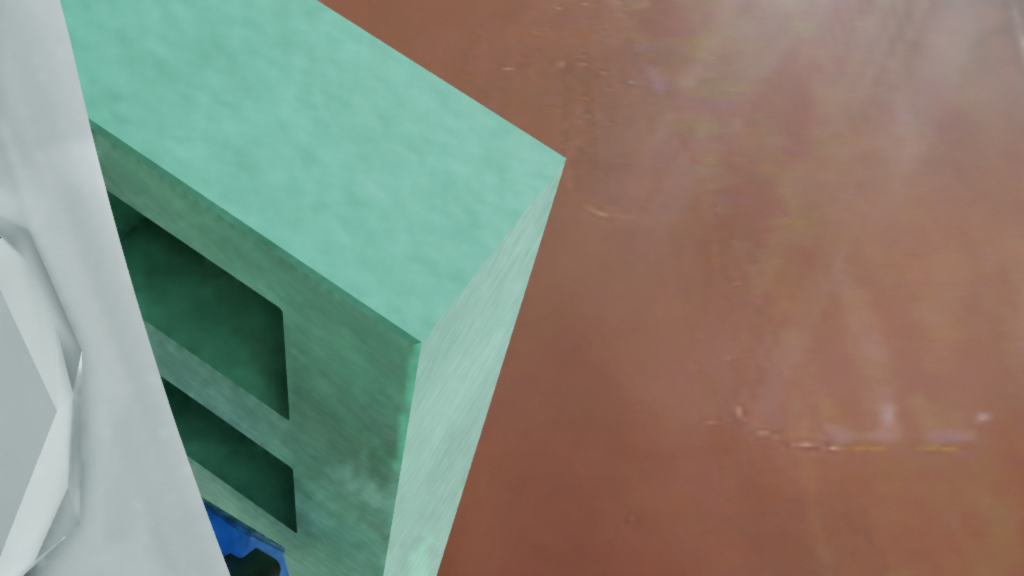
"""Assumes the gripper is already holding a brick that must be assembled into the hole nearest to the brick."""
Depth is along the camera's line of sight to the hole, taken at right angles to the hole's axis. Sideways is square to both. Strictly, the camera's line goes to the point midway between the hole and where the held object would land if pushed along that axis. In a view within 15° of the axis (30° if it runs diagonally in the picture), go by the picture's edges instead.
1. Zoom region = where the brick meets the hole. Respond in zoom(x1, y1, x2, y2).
zoom(20, 116, 480, 576)
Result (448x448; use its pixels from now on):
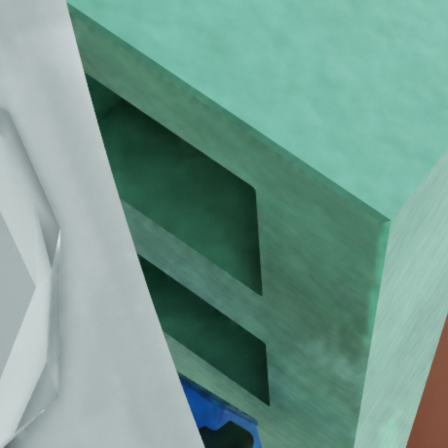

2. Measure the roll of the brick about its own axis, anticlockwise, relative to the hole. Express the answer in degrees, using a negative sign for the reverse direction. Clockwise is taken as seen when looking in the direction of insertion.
6

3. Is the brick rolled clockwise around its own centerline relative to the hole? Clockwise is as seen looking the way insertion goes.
no

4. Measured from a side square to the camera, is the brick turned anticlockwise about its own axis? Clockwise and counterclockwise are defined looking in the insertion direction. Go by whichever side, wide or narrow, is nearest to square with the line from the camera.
yes

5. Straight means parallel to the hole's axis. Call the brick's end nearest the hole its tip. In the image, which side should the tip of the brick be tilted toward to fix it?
Right

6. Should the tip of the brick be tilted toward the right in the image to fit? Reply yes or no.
yes

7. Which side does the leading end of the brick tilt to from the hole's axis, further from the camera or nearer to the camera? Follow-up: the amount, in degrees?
nearer, 11°

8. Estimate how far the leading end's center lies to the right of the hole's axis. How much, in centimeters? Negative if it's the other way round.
0.58

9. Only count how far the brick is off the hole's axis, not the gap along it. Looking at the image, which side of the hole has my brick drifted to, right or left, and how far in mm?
Right, 5.8 mm

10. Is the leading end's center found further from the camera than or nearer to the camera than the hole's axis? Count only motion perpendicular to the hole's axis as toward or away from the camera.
nearer

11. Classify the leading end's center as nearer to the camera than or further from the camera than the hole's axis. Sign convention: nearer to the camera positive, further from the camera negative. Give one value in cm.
0.34
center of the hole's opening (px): [182, 317]
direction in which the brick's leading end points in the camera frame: [0.50, -0.83, 0.23]
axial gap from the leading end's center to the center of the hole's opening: 0.85 cm
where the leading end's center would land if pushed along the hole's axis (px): [211, 334]
